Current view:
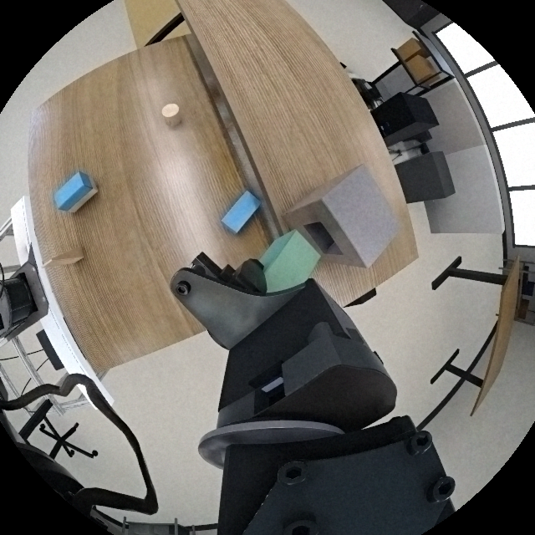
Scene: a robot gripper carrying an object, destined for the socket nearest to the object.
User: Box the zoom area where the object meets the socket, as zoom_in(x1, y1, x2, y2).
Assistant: zoom_in(230, 150, 370, 290)
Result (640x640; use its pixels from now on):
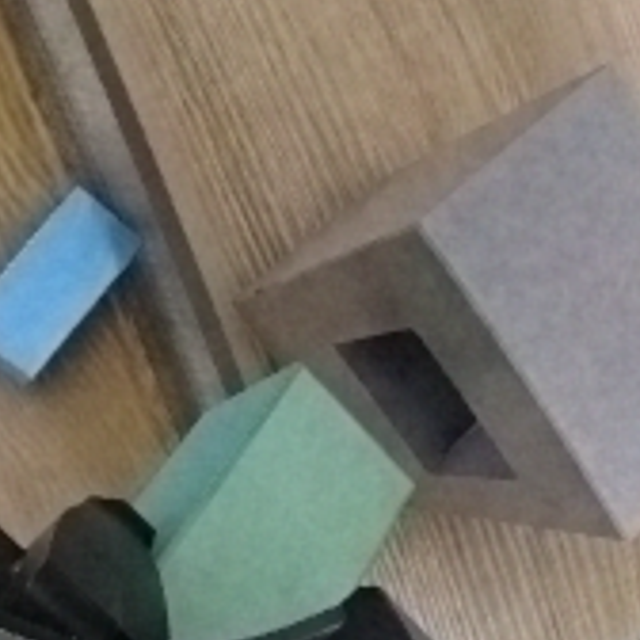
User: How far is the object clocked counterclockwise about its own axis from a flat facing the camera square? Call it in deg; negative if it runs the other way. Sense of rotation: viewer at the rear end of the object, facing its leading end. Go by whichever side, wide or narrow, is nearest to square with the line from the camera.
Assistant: -21
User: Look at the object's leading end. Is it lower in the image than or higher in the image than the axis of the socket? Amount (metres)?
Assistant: higher, 0.0089 m
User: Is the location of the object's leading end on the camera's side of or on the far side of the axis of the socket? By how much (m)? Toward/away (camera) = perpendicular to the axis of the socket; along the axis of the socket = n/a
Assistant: far side, 0.0009 m
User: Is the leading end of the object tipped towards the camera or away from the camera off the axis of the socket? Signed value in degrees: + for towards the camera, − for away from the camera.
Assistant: -20
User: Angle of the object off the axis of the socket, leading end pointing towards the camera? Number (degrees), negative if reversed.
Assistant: -20
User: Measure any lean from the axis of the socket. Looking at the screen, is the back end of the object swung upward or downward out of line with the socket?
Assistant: downward
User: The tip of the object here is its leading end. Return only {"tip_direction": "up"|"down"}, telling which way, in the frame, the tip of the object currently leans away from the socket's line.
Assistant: {"tip_direction": "up"}
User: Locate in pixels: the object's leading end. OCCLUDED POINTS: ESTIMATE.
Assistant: [308, 445]
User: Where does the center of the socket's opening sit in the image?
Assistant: [421, 408]
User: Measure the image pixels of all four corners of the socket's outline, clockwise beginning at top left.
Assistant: [332, 344], [412, 327], [520, 481], [428, 473]
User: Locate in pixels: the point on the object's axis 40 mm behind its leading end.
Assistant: [193, 619]
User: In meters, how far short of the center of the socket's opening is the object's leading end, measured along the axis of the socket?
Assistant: 0.0203 m
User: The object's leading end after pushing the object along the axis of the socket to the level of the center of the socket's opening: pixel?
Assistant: [387, 373]
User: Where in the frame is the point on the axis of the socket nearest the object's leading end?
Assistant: [343, 481]
